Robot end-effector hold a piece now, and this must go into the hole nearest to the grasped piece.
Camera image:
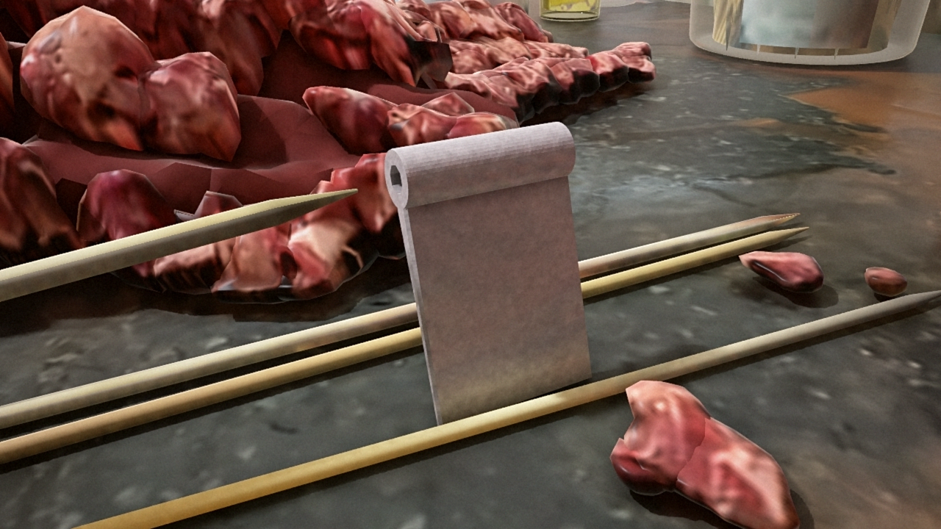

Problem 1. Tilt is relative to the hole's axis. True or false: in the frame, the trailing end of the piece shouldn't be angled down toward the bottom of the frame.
True
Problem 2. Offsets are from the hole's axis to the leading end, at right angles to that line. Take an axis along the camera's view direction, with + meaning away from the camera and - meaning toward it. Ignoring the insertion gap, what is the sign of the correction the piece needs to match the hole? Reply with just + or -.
-
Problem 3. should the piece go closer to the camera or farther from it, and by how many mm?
closer to the camera, 1.6 mm
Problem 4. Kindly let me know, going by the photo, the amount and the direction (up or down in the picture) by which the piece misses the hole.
Down, 0.7 mm
